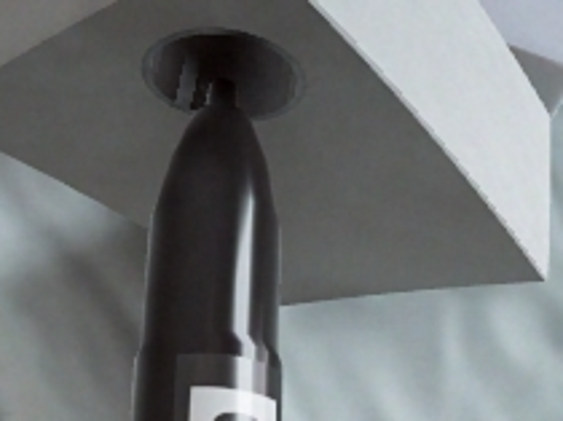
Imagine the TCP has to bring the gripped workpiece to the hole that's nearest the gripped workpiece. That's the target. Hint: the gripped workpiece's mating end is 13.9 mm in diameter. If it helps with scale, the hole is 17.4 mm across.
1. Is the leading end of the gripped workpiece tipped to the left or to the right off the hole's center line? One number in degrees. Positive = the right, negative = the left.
-5.4
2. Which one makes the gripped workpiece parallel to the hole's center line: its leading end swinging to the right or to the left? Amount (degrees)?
Right, 5.4°
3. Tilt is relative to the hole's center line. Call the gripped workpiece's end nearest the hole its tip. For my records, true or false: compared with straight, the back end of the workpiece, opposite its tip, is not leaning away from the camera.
True
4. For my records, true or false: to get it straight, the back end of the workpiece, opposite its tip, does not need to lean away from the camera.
False
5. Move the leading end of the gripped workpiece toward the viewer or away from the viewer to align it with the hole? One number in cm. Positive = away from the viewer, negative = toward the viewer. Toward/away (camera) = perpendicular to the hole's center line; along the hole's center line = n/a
0.04
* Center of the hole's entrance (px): x=223, y=78
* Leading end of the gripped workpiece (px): x=223, y=78
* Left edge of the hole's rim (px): x=149, y=68
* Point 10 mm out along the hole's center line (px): x=210, y=144
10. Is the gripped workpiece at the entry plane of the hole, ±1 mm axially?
Yes
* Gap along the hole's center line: 0.03 cm
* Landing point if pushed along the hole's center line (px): x=223, y=76
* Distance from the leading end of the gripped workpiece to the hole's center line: 0.04 cm
